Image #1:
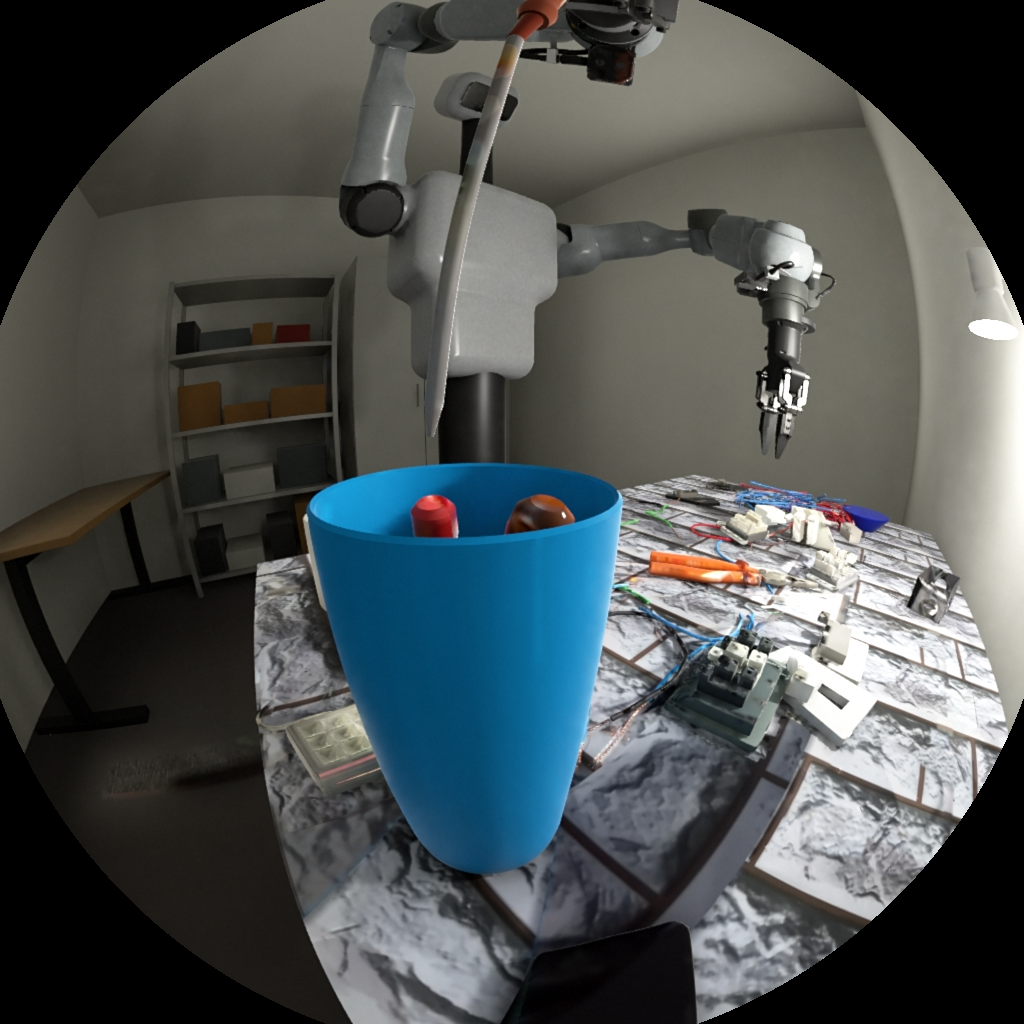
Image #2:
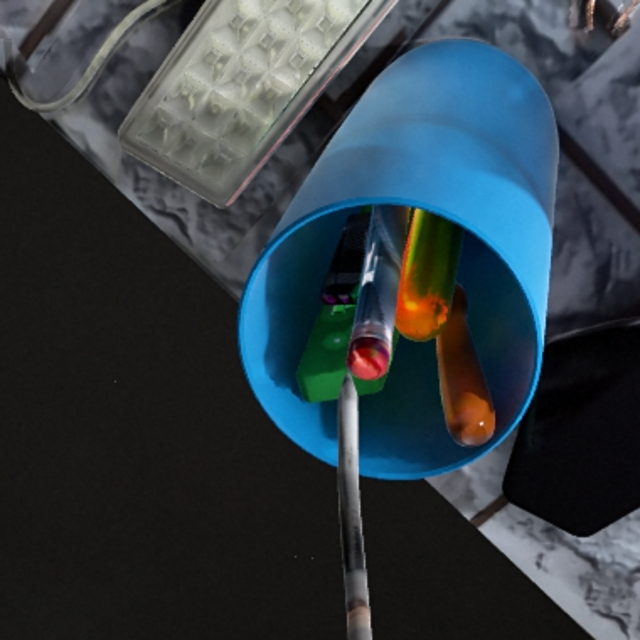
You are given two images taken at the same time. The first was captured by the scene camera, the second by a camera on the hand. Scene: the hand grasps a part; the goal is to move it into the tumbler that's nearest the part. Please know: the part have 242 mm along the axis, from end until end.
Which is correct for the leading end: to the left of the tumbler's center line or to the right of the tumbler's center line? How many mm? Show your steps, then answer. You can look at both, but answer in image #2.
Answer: Leading end at (347, 375), tumbler at (386, 348)
Gap along the axis ≈ 14.0 mm
Pushed straight in, it lands at (355, 352)
Its miss has a component of 27.7 px to the left
Scale that way ≈ 3.69 px/mm
Offset = 27.7 / 3.69 = 7.5 mm
Answer: left, 7.5 mm

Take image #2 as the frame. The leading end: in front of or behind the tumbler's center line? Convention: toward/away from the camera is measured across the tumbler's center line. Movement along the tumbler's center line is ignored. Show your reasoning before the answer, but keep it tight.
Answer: Image #2: leading end at (347, 375), tumbler at (386, 348)
Image #1: leading end at (430, 436), tumbler at (463, 487)
Let g be the gap along the axis, d the offset away from image #2's camera, and s the offset to the right in image #2
s ≈ -7.5 mm
In image #2 it looks 10.2 mm out along the axis: 0.46 g + 0.89 d + 0.02 s = 10.2
In image #1 it looks 13.8 mm out along the axis: 0.98 g - 0.17 d - 0.13 s = 13.8
Solving: g = 13.9 mm, d = 4.5 mm
Answer: behind

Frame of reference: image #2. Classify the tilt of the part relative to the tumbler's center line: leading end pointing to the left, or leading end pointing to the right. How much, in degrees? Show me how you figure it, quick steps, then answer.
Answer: Leading end at (347, 375)
50 mm back along its center line: (361, 482)
If it were straight, that would be at (311, 472)
The difference has a component of 51.2 px to the right
At about 4.2 px/mm, that's 51.2 / 4.2 = 12.2 mm
Its tail end leans asin(12.2 / 50) = 14° that way, so its leading end points to the left
Answer: left, 14°
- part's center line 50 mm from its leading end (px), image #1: (470, 251)
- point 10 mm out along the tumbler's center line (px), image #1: (462, 450)
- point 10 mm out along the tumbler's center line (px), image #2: (381, 365)
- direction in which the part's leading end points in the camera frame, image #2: [-0.08, -0.65, 0.75]
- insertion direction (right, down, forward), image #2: [0.16, -0.61, 0.78]
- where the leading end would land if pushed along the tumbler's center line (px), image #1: (431, 487)
